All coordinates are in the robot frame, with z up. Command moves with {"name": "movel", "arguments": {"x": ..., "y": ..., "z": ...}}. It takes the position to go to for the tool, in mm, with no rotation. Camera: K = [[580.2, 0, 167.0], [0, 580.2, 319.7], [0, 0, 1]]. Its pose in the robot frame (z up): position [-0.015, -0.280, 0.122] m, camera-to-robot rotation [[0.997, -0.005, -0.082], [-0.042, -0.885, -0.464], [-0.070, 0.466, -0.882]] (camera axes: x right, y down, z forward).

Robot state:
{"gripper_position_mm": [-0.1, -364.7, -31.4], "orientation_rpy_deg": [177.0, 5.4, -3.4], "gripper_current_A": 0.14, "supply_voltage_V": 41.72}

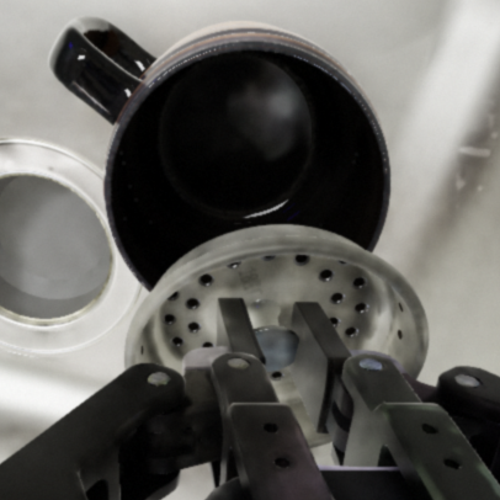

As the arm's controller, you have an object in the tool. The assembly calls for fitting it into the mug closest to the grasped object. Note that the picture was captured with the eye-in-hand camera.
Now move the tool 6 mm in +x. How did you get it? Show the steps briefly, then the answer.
Now at [-0.1, -364.7, -31.4]
Move by [6.0, 0.0, 0.0]
x: -0.1 + 6.0 = 5.9
y: -364.7 + 0.0 = -364.7
z: -31.4 + 0.0 = -31.4
Answer: {"name": "movel", "arguments": {"x": 5.9, "y": -364.7, "z": -31.4}}
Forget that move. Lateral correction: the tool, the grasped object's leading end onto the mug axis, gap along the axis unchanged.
{"name": "movel", "arguments": {"x": -5.7, "y": -333.5, "z": -31.4}}
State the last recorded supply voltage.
41.72 V
